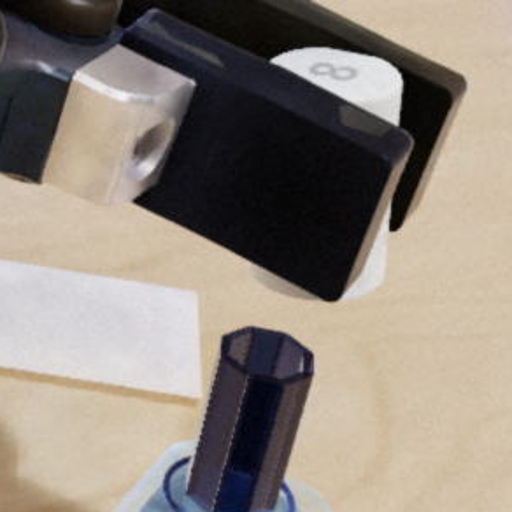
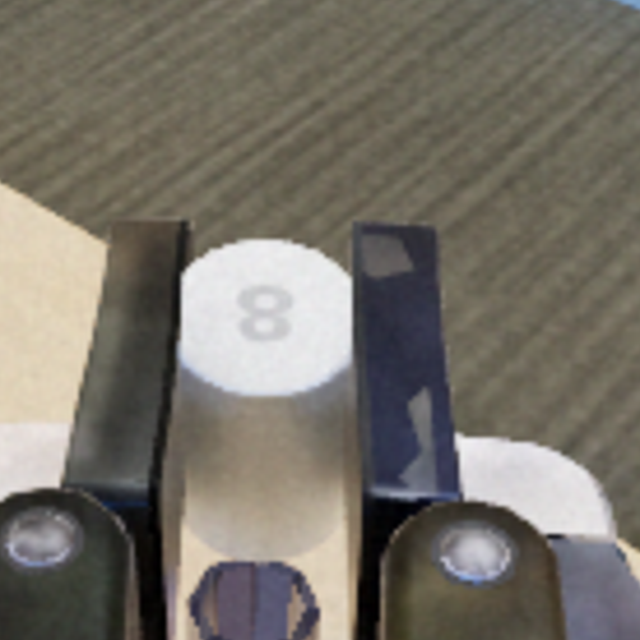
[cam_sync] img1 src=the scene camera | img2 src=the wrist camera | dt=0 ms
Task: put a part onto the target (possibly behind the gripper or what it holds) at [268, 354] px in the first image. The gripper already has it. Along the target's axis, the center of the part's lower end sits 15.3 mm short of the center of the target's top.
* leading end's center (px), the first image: (315, 269)
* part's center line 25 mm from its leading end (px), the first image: (331, 90)
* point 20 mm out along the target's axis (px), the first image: (302, 229)
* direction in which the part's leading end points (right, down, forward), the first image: [-0.04, 0.85, 0.52]
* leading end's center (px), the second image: (261, 482)
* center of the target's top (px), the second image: (253, 605)
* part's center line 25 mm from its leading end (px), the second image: (265, 330)
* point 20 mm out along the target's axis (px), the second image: (258, 476)
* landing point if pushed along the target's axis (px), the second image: (257, 579)
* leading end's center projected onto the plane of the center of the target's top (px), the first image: (288, 365)
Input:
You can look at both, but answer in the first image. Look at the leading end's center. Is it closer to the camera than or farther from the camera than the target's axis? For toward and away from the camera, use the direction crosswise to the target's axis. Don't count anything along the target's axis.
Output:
closer
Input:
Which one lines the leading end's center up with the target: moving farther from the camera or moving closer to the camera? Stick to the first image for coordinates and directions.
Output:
farther
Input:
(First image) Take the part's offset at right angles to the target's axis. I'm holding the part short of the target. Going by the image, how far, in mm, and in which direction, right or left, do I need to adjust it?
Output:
3.1 mm, left
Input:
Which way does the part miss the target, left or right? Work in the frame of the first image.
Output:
right
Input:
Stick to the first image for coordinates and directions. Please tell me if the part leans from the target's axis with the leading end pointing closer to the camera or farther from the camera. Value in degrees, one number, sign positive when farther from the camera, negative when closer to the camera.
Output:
-3
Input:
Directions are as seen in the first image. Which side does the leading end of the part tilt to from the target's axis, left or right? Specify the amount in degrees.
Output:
right, 9 degrees
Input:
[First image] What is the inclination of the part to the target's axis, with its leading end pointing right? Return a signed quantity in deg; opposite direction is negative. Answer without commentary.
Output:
9
